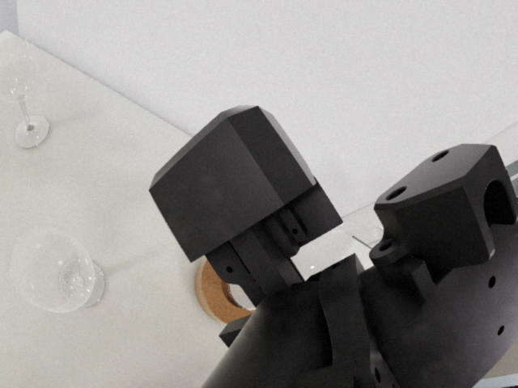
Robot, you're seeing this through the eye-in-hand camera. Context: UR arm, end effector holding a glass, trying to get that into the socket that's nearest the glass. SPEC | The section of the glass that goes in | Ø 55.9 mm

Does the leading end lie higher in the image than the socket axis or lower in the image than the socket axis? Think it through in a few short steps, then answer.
Leading end at (251, 284), socket at (245, 283)
Gap along the axis ≈ 28.9 mm
Pushed straight in, it lands at (240, 286)
Its miss has a component of 2.5 px down in the image
Scale that way ≈ 0.84 px/mm
Offset = 2.5 / 0.84 = 3.0 mm
Answer: lower
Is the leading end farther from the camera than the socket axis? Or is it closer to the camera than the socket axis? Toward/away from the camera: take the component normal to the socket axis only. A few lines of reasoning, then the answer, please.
Leading end at (251, 284), socket at (245, 283)
Gap along the axis ≈ 28.9 mm
Pushed straight in, it lands at (240, 286)
Its miss has a component of 5.7 px closer to the camera
Scale that way ≈ 0.77 px/mm
Offset = 5.7 / 0.77 = 7.4 mm
Answer: closer
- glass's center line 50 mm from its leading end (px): (278, 279)
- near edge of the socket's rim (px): (221, 287)
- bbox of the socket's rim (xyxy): [221, 258, 267, 308]
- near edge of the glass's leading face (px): (227, 288)
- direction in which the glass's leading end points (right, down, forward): [-0.49, 0.40, 0.77]
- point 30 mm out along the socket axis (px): (257, 280)
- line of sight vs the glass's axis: 28°
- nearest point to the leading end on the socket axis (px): (257, 280)
